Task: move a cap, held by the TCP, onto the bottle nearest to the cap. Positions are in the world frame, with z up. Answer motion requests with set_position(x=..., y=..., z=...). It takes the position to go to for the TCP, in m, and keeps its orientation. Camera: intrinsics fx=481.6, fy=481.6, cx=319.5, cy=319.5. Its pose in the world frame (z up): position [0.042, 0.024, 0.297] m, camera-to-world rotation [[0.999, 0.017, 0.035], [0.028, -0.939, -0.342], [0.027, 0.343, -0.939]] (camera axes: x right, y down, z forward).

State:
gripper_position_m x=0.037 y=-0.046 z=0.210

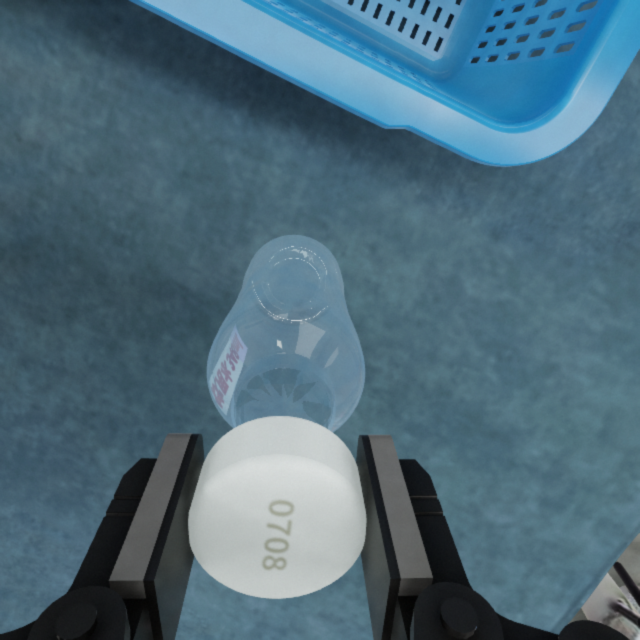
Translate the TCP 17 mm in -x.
set_position(x=0.020, y=-0.046, z=0.210)
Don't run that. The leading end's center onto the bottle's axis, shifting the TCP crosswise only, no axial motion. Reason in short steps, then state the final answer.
Now at x=0.037 y=-0.046 z=0.210
Move by x=-0.001 y=-0.009 z=0.000
x: 0.037 - 0.001 = 0.036
y: -0.046 - 0.009 = -0.055
z: 0.210 + 0.000 = 0.210
So: set_position(x=0.036, y=-0.055, z=0.210)
